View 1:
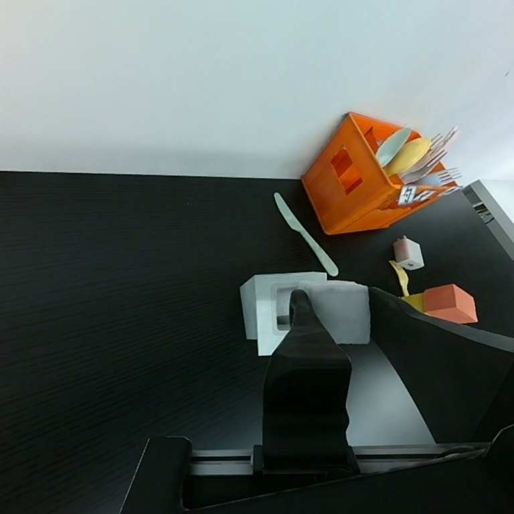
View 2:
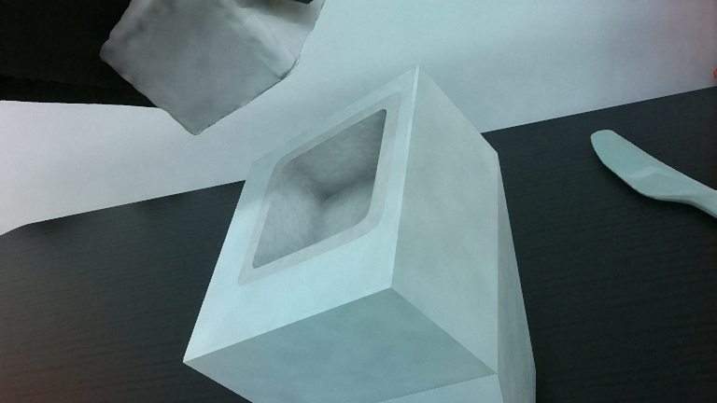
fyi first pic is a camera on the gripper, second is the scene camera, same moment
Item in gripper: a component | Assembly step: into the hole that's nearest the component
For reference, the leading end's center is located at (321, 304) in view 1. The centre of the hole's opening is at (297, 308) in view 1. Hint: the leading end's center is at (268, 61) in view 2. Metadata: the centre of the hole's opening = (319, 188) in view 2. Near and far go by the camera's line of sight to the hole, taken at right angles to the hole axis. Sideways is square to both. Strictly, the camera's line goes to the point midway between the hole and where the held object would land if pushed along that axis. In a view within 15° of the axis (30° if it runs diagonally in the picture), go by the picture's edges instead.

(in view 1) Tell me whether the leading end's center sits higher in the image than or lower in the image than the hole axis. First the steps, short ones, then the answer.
Leading end at (321, 304), hole at (297, 308)
Gap along the axis ≈ 29.5 mm
Pushed straight in, it lands at (309, 297)
Its miss has a component of 10.7 px toward the top of the picture
Scale that way ≈ 1.21 px/mm
Offset = 10.7 / 1.21 = 8.8 mm
Final answer: higher

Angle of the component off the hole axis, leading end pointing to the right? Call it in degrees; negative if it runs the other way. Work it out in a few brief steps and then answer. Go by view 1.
Leading end at (321, 304)
20 mm back along its center line: (333, 310)
If it were straight, that would be at (334, 311)
The difference has a component of 0.5 px to the left
At about 1.73 px/mm, that's 0.5 / 1.73 = 0.3 mm
Its rear end leans asin(0.3 / 20) = 1° that way, so its leading end points to the right
Final answer: +1

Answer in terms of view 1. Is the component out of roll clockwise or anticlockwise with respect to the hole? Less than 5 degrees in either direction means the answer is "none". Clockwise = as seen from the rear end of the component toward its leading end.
none

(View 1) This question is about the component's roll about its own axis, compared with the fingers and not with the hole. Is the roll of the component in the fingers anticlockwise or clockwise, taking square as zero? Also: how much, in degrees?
clockwise, 1 degree

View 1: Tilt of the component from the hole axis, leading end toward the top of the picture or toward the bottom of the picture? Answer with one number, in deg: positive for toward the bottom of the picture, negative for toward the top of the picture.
0
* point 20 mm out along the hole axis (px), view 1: (303, 314)
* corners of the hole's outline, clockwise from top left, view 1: (274, 287), (318, 285), (321, 329), (277, 331)
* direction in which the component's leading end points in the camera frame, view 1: [0.01, 0.07, 1.00]
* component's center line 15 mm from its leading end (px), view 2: (214, 11)
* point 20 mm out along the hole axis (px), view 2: (258, 135)
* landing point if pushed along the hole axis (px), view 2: (357, 146)
